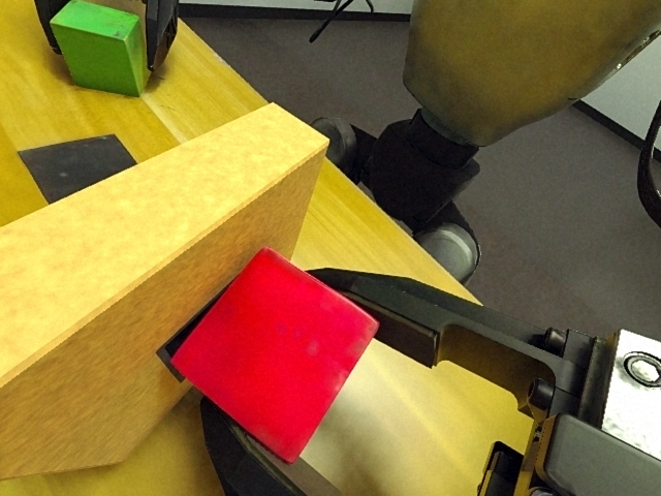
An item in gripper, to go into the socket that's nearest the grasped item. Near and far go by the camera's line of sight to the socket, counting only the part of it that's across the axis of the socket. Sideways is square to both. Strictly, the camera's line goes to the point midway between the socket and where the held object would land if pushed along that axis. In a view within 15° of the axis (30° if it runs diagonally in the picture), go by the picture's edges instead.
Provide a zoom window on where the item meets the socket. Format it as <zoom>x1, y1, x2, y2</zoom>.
<zoom>70, 130, 380, 440</zoom>
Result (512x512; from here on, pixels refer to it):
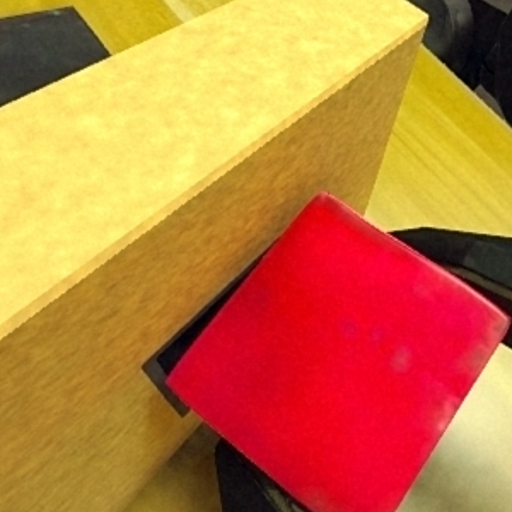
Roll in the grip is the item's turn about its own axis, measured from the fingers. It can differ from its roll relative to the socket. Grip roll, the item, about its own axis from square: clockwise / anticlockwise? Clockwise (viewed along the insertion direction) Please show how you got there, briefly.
Across its leading end, its midline runs from (214, 376) to (341, 214)
Square in the fingers, that would run from (208, 376) to (342, 218)
So it's rolled about 7° anticlockwise
Answer: Anticlockwise
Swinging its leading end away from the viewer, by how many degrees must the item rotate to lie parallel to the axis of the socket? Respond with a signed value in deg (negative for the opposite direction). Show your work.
If it were straight, the item would be seen about 76° from end-on
It's seen about 73° from end-on
Its rear end leans 76 - 73 = 3° toward the viewer, so its leading end points away from the viewer
Answer: -3
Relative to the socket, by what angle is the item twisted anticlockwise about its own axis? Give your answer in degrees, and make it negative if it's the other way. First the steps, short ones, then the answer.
Across its leading end, its midline runs from (214, 376) to (341, 214)
Matched to the socket, that would run from (202, 371) to (342, 228)
So it's rolled about 22° anticlockwise
Answer: 22
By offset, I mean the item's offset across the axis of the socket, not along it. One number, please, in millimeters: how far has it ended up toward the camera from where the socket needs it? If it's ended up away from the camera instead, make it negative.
+8.1 mm
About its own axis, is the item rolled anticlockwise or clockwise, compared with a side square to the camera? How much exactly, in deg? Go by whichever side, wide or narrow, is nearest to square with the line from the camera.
Anticlockwise, 4°
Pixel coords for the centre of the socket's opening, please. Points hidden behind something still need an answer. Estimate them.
(254, 308)
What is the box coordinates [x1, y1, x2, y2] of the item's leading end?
[157, 183, 354, 383]
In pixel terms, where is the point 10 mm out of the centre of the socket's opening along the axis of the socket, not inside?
(290, 336)
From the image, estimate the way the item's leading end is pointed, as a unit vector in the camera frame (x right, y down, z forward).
[-0.82, -0.55, 0.17]
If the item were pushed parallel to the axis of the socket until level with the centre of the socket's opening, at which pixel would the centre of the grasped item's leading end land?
(265, 279)
